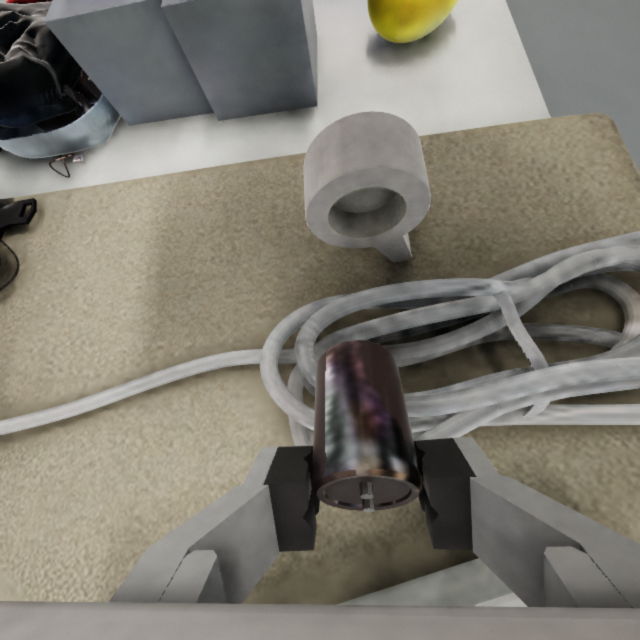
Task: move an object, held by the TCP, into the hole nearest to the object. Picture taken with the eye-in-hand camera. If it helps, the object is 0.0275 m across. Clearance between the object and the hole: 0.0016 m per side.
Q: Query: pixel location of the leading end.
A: [355, 365]
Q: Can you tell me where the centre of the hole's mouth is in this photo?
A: [366, 215]
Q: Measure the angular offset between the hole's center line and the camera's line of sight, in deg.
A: 53°
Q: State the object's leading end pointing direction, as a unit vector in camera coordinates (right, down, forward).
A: [0.02, -0.67, 0.74]
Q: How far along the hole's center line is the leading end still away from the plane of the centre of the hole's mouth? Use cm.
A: 5.85 cm
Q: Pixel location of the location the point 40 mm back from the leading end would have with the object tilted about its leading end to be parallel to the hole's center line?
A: [366, 495]
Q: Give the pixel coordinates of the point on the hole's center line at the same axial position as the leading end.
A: [382, 362]
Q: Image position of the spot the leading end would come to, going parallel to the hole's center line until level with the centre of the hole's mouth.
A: [344, 222]
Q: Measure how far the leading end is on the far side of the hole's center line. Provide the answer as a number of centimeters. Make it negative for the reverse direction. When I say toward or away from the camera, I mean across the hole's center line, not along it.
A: 0.26
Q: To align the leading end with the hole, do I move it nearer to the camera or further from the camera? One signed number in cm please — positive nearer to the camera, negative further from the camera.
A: 0.26
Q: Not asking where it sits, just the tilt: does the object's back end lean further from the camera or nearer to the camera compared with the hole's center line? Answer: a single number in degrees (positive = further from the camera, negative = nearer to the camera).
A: -30
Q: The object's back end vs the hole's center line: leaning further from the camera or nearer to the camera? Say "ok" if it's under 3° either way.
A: Nearer
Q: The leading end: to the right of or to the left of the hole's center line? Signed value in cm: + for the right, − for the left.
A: -0.92
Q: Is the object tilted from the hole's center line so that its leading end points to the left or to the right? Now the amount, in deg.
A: Left, 1°
